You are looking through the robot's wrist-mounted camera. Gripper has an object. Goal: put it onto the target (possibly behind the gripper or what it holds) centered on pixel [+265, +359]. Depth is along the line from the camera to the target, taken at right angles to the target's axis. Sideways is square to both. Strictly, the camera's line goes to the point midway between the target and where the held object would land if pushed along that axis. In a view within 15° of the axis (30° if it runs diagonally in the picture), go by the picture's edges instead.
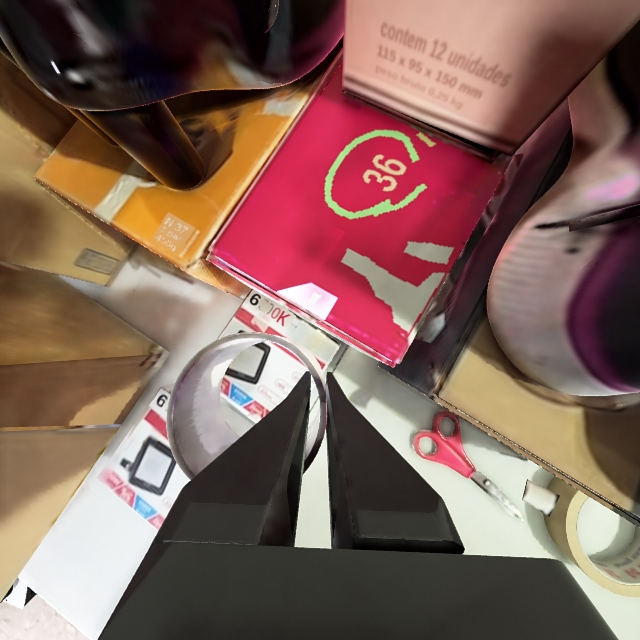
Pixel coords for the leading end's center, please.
(270, 391)
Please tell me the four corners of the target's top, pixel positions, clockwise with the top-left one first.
(252, 285), (342, 343), (279, 441), (190, 375)
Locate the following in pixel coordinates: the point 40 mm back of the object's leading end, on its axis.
(249, 409)
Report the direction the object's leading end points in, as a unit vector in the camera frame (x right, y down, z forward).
[0.01, 0.14, 0.99]
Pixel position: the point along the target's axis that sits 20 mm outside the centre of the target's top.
(257, 362)
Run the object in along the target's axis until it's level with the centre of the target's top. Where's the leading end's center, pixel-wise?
(284, 379)
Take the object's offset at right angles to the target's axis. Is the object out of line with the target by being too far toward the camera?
Yes
